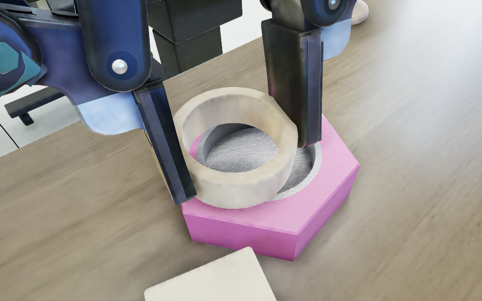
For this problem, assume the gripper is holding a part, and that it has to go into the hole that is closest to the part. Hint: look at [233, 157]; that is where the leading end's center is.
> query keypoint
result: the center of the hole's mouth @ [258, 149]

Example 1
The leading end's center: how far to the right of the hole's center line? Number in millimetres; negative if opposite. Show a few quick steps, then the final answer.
Leading end at [233, 157], hole at [258, 149]
Gap along the axis ≈ 5.6 mm
Pushed straight in, it lands at [234, 167]
Its miss has a component of 24.5 px to the left
Scale that way ≈ 2.66 px/mm
Offset = 24.5 / 2.66 = 9.2 mm
Answer: -9.2
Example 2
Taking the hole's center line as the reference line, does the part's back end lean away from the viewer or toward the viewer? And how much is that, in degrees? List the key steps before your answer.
If it were straight, the part would be seen about 42° from end-on
It's seen about 36° from end-on
Its back end leans 42 - 36 = 6° toward the viewer, so its leading end points away from the viewer
Answer: 6° toward
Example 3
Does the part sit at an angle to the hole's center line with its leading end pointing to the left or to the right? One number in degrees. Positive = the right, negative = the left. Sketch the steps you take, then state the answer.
Leading end at [233, 157]
10 mm back along its center line: [233, 139]
If it were straight, that would be at [231, 137]
The difference has a component of 1.7 px to the right
At about 3.04 px/mm, that's 1.7 / 3.04 = 0.6 mm
Its back end leans asin(0.6 / 10) = 3° that way, so its leading end points to the left
Answer: -3
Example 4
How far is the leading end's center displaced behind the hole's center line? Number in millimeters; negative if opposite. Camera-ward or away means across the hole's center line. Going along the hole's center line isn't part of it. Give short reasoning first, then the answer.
Leading end at [233, 157], hole at [258, 149]
Gap along the axis ≈ 5.6 mm
Pushed straight in, it lands at [234, 167]
Its miss has a component of 17.0 px toward the viewer
Scale that way ≈ 2.0 px/mm
Offset = 17.0 / 2.0 = 8.5 mm
Answer: -8.5
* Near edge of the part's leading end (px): [234, 209]
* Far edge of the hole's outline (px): [255, 112]
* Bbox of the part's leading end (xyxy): [175, 115, 291, 209]
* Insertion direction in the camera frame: [0.05, 0.68, 0.73]
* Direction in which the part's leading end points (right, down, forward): [-0.01, 0.61, 0.79]
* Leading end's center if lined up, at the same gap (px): [258, 138]
